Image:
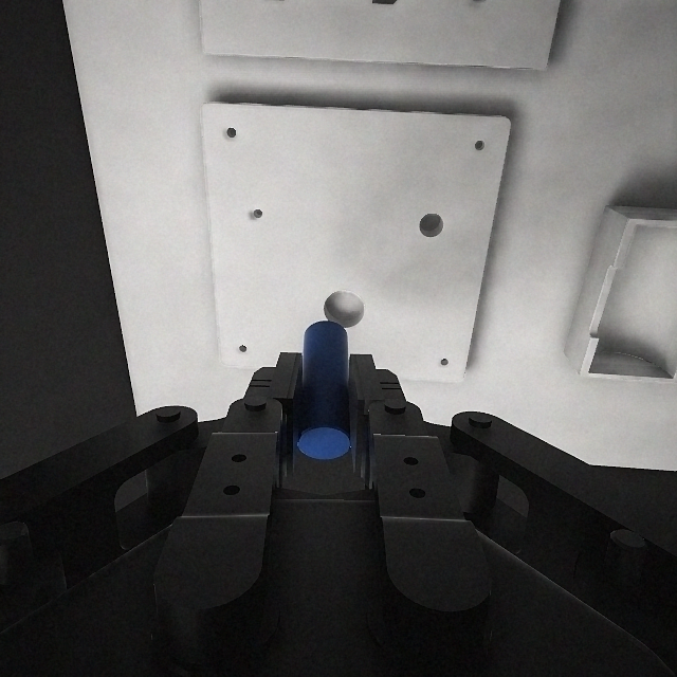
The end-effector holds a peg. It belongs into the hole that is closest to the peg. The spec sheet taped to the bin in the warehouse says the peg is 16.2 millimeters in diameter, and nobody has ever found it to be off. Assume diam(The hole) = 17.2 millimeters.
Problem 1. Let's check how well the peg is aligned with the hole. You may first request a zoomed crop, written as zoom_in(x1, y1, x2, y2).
zoom_in(220, 240, 470, 490)
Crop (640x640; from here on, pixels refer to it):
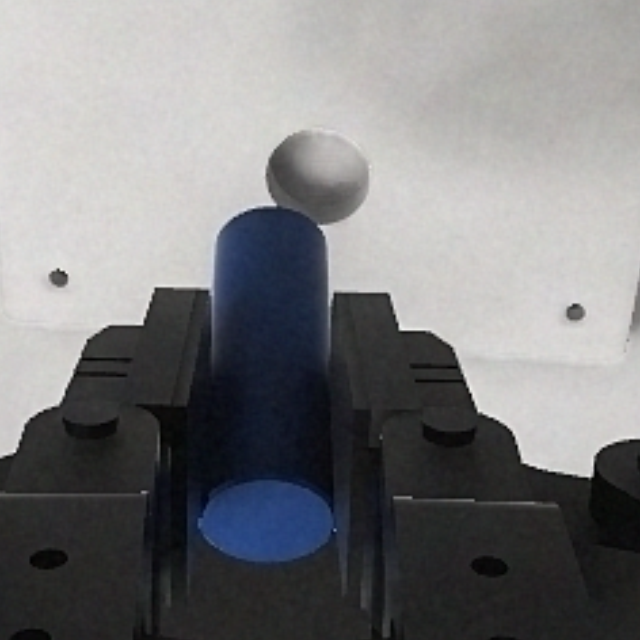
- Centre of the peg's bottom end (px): x=271, y=248
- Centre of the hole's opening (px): x=318, y=177
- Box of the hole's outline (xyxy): [266, 129, 370, 224]
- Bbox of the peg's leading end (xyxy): [215, 204, 326, 289]
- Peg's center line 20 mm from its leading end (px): x=269, y=345
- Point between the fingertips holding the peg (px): x=269, y=386
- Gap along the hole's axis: 29 mm
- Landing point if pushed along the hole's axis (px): x=286, y=166
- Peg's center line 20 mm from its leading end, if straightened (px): x=258, y=318
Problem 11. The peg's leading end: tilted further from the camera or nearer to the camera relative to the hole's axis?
Nearer
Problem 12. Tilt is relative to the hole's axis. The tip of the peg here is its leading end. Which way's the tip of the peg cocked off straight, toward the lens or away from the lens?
Toward
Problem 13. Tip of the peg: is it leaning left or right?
Left.
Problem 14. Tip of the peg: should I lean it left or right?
Right.
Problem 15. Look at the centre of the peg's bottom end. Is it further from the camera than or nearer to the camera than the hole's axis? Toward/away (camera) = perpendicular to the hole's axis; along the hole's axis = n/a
Nearer
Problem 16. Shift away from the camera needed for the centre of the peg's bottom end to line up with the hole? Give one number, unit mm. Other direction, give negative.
1
